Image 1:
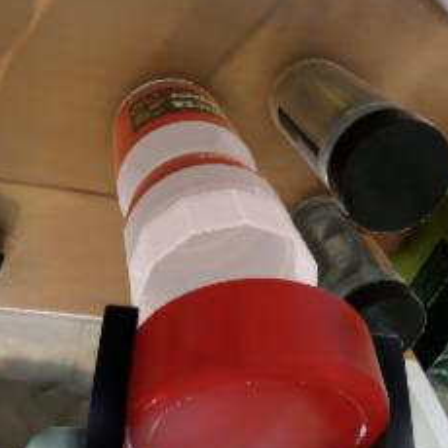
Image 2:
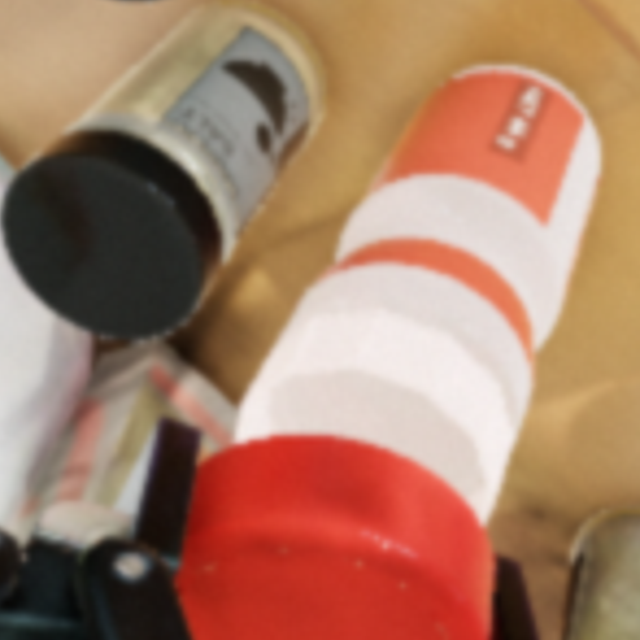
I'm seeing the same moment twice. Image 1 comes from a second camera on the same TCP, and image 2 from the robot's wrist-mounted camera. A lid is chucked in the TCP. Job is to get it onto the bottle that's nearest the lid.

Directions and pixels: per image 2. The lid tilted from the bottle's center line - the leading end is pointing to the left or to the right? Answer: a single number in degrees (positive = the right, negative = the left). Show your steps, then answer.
Leading end at [324, 561]
10 mm back along its center line: [315, 607]
If it were straight, that would be at [305, 607]
The difference has a component of 9.7 px to the right
At about 6.43 px/mm, that's 9.7 / 6.43 = 1.5 mm
Its rear end leans asin(1.5 / 10) = 9° that way, so its leading end points to the left
Answer: -9
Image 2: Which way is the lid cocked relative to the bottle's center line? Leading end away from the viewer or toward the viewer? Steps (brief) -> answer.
If it were straight, the lid would be seen about 50° from end-on
It's seen about 47° from end-on
Its rear end leans 50 - 47 = 3° toward the viewer, so its leading end points away from the viewer
Answer: Away
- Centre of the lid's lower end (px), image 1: [249, 367]
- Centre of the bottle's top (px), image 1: [228, 301]
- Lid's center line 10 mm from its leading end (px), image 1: [253, 405]
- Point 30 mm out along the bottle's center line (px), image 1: [257, 393]
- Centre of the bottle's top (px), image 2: [362, 472]
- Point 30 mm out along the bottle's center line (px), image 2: [309, 597]
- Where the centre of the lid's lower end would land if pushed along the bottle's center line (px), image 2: [362, 471]
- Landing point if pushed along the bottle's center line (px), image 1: [228, 302]
